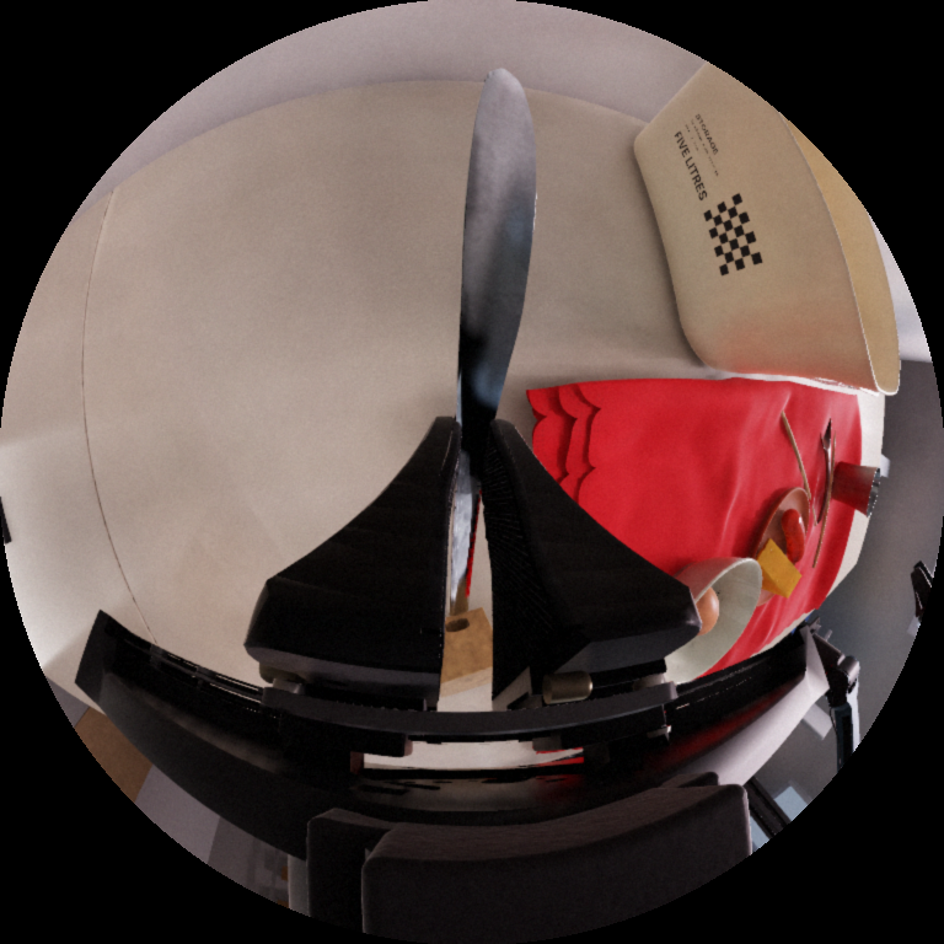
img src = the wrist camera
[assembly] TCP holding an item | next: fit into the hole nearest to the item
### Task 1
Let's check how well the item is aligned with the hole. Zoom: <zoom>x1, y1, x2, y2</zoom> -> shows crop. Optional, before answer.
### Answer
<zoom>390, 520, 520, 650</zoom>
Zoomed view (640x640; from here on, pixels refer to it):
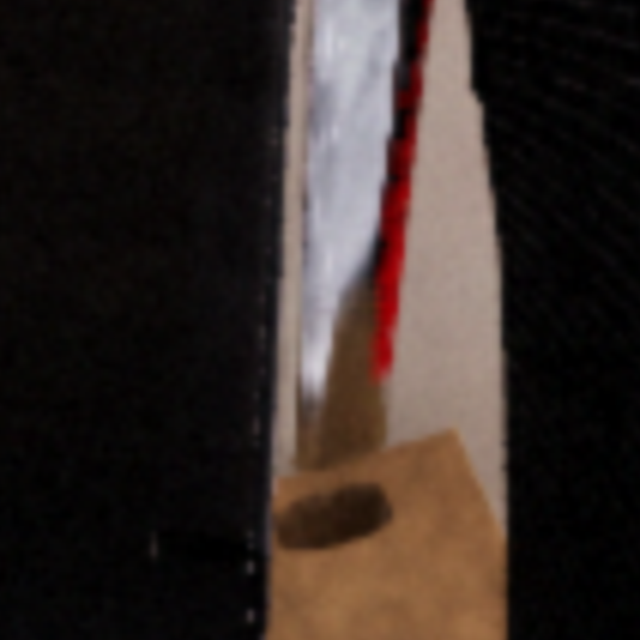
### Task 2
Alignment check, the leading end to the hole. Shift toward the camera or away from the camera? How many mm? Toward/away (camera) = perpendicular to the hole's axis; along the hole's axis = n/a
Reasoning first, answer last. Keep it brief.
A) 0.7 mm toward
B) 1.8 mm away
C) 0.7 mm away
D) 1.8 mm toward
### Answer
Leading end at [336, 454], hole at [332, 517]
Gap along the axis ≈ 13.8 mm
Pushed straight in, it lands at [333, 503]
Its miss has a component of 14.0 px away from the camera
Scale that way ≈ 7.57 px/mm
Offset = 14.0 / 7.57 = 1.8 mm
So: D
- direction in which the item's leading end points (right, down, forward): [-0.07, 0.76, 0.64]
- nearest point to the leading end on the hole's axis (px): [335, 469]
